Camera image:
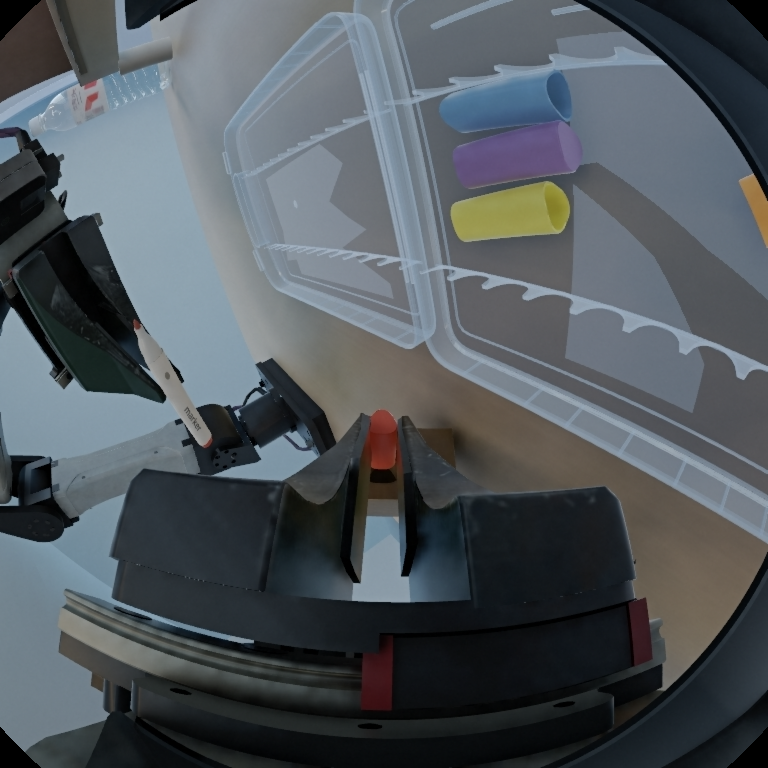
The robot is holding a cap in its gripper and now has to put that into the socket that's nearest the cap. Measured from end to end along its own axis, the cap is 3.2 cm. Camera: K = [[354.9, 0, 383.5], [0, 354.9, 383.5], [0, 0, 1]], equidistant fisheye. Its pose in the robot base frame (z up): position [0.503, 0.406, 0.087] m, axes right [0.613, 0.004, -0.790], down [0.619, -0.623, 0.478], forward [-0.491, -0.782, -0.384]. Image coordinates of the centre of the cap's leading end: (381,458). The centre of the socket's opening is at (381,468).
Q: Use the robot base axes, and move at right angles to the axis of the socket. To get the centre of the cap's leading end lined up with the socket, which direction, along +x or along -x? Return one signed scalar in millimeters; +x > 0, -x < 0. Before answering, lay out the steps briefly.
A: Move right ≈ 0.1 mm, along [0.61, 0.00, -0.79]
Move farther from the camera ≈ -2.1 mm, along [-0.79, 0.00, -0.61]
x: 0.1 × 0.61 + -2.1 × -0.79 = 1.7 mm
Answer: 1.7
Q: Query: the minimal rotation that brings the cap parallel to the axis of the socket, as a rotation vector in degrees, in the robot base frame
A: [0, 0, 1]
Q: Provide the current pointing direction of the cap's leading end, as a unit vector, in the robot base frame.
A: [-0.01, -1.00, 0.00]
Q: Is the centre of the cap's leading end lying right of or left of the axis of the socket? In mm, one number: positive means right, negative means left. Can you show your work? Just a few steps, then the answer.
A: Leading end at (381,458), socket at (381,468)
Gap along the axis ≈ 6.1 mm
Pushed straight in, it lands at (381,464)
Its miss has a component of 0.2 px left
Scale that way ≈ 2.08 px/mm
Offset = 0.2 / 2.08 = 0.1 mm
Answer: -0.1
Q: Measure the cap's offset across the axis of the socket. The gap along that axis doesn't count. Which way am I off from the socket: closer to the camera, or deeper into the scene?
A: Deeper into the scene.
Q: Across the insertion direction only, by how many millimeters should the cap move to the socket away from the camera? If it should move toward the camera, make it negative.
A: -2.1 mm
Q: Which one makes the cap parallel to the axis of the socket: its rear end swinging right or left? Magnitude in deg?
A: 0 deg
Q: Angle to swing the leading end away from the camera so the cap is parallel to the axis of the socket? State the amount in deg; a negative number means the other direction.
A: 0
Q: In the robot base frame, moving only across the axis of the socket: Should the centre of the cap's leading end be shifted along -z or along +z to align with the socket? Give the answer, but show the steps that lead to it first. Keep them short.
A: Move right ≈ 0.1 mm, along [0.61, 0.00, -0.79]
Move farther from the camera ≈ -2.1 mm, along [-0.79, 0.00, -0.61]
z: 0.1 × -0.79 + -2.1 × -0.61 = 1.2 mm
Answer: +z
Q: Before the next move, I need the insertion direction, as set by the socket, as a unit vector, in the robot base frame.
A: [0.00, -1.00, 0.00]
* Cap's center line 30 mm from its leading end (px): (381,425)
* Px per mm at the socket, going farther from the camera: 1.9
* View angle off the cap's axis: 26 deg
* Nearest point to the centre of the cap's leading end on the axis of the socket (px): (381,462)
